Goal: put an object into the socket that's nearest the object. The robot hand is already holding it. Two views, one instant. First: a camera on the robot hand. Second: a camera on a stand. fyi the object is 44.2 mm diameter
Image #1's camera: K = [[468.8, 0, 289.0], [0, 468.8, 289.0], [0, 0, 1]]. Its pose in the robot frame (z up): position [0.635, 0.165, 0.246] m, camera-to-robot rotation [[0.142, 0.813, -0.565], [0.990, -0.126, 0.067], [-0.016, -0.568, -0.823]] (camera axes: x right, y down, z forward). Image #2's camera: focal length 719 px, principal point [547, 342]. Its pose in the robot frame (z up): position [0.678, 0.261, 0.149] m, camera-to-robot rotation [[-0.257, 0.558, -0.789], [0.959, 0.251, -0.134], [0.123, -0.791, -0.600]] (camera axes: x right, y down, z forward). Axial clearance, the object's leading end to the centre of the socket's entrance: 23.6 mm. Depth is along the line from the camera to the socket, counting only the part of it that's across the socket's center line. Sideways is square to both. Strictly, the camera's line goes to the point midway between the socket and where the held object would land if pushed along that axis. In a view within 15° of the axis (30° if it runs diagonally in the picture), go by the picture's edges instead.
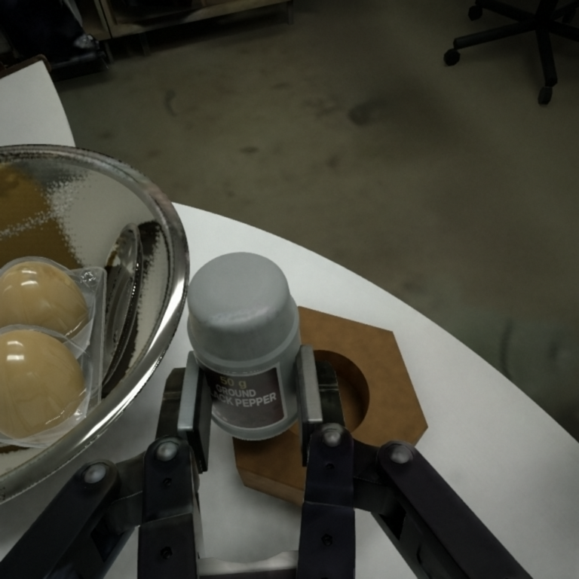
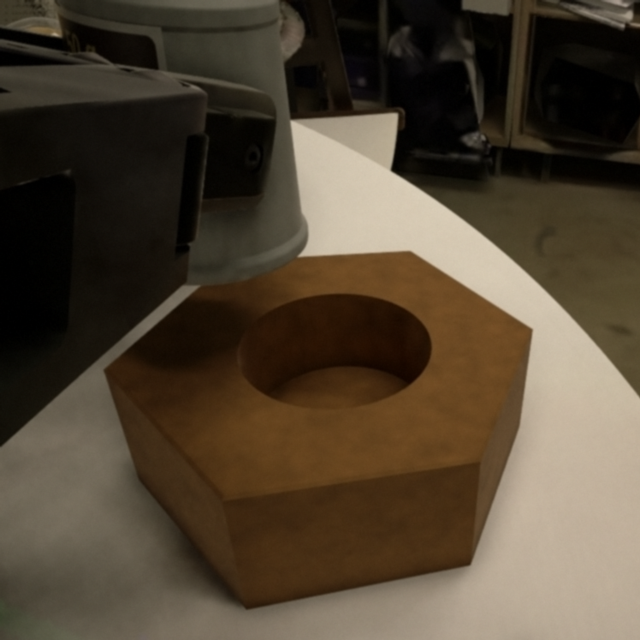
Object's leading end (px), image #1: [256, 389]
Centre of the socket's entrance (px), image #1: [321, 393]
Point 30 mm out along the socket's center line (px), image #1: [323, 365]
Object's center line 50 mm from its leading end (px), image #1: [244, 320]
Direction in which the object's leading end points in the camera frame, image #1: [0.03, 0.63, 0.78]
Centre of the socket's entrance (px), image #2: [337, 345]
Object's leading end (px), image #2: [205, 240]
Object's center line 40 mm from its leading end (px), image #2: [182, 54]
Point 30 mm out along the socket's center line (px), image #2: [330, 237]
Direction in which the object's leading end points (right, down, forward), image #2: [-0.14, 0.83, 0.54]
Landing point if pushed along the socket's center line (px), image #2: [221, 324]
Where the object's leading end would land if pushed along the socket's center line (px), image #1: [260, 409]
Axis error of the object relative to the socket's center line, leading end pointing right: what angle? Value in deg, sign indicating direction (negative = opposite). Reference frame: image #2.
-3
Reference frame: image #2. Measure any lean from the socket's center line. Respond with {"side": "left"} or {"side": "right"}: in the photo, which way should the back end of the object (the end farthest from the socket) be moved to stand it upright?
{"side": "left"}
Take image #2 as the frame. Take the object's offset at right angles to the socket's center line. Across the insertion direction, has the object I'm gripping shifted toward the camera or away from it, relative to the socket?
It has shifted away from the camera.
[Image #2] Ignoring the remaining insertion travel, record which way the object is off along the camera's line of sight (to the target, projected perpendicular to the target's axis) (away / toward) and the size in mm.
Away, 13.7 mm
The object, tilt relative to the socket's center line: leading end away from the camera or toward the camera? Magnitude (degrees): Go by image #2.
Toward, 4 deg
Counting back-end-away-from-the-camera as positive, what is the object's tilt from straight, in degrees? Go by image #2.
4 degrees
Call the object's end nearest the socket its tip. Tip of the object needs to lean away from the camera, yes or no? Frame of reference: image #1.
Yes
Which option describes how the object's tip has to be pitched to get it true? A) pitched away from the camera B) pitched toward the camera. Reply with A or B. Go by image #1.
A
